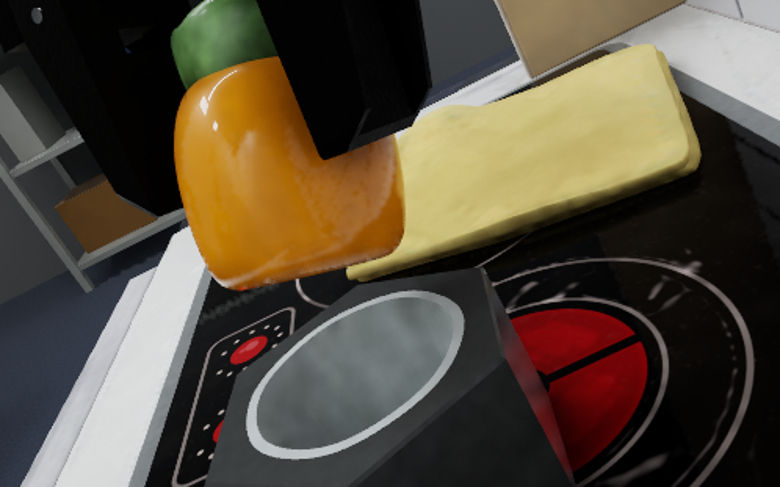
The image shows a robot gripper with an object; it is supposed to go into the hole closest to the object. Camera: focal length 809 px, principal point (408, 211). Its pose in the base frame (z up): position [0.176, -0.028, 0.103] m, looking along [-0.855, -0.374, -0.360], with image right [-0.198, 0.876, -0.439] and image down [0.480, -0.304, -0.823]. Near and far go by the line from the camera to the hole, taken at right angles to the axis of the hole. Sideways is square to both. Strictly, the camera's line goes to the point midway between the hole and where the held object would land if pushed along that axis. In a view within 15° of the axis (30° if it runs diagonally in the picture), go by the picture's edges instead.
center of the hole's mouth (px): (352, 366)
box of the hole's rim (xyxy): [256, 297, 453, 449]
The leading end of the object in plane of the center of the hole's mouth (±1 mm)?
no
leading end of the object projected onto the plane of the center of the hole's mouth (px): (358, 355)
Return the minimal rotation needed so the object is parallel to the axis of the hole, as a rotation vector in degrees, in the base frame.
[6, 30, 0]
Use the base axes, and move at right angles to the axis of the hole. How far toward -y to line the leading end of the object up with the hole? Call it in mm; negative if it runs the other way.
0
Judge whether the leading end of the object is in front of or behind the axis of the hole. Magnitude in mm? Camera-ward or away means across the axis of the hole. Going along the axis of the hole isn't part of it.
2 mm behind
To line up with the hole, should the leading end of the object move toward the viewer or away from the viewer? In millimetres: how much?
2 mm toward
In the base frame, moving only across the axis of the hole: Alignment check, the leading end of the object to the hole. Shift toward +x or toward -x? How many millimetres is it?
3 mm +x
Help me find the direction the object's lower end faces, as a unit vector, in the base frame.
[0.49, -0.10, -0.86]
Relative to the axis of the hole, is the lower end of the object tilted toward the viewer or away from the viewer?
toward
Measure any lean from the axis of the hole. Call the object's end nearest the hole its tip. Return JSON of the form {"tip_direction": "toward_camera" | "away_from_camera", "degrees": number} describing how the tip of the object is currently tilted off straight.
{"tip_direction": "toward_camera", "degrees": 23}
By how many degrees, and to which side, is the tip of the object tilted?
21° to the left
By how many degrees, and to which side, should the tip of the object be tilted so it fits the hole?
21° to the right
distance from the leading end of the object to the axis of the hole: 3 mm
